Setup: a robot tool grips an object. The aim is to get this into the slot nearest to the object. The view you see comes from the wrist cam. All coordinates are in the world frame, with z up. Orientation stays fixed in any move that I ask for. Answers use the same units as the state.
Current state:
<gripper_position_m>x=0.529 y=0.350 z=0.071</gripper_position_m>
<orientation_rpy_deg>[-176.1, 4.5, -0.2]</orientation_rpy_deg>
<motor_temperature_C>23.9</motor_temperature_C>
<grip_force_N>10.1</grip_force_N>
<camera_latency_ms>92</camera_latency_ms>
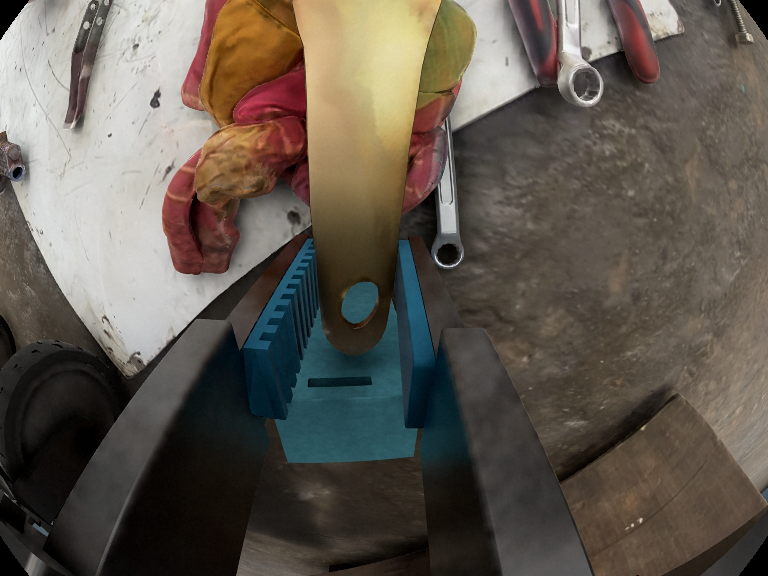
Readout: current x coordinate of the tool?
0.529
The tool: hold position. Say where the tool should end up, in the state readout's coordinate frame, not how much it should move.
x=0.529 y=0.350 z=0.071
